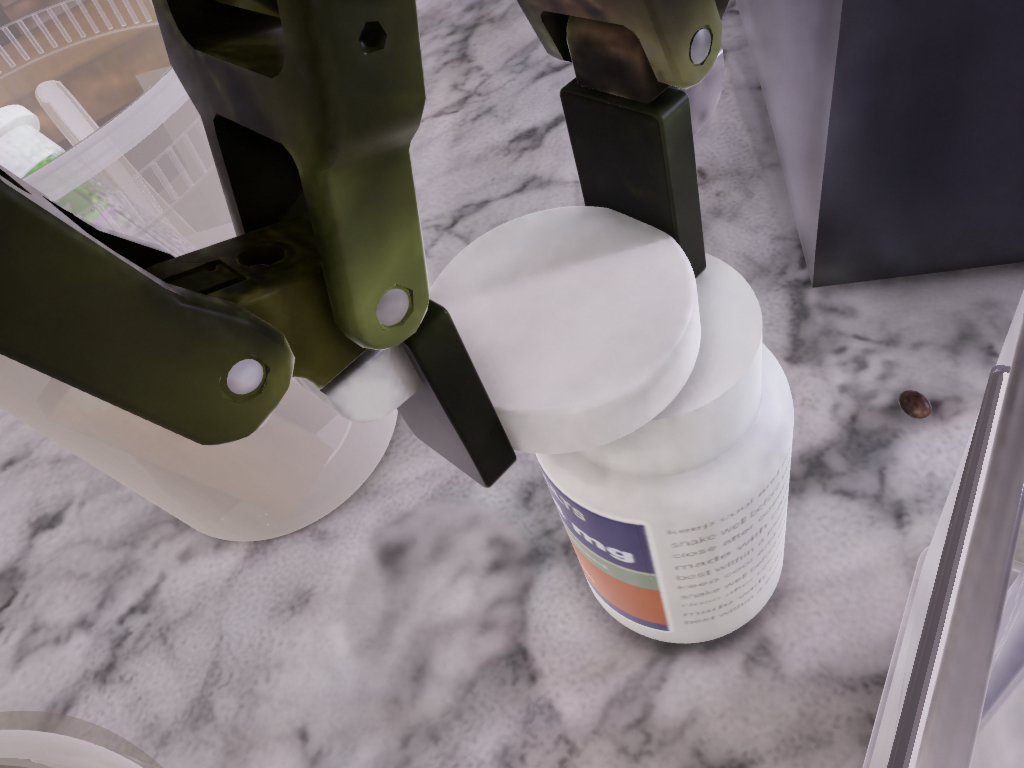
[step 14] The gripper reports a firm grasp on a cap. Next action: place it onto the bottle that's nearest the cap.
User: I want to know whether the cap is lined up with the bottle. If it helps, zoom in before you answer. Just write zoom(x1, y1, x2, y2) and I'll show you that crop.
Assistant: zoom(340, 40, 950, 650)
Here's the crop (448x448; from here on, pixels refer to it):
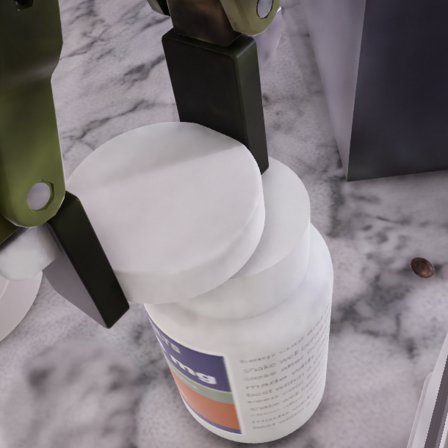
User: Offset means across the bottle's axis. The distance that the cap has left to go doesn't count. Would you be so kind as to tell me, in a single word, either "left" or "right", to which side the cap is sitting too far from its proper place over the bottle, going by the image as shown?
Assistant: left
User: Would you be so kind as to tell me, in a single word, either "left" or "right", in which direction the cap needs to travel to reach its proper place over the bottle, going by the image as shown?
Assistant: right
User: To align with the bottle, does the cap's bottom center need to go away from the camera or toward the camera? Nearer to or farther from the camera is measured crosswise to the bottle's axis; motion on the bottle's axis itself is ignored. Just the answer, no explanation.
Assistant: away
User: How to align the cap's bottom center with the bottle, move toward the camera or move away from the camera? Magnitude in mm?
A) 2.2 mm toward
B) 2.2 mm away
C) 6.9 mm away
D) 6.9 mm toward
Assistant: B
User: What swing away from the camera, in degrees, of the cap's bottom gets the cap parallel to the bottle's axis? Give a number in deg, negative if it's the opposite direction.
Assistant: 0.7
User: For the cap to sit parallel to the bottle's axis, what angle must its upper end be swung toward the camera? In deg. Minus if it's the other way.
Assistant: 0.7
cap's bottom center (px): [164, 221]
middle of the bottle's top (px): [222, 209]
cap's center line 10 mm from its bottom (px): [156, 193]
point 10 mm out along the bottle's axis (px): [217, 181]
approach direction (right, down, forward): [0.23, 0.59, 0.77]
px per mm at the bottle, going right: 4.2
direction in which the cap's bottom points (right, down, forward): [0.24, 0.60, 0.77]
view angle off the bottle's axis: 40.8°
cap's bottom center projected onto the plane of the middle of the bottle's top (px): [167, 229]
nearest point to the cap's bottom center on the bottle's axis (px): [221, 201]
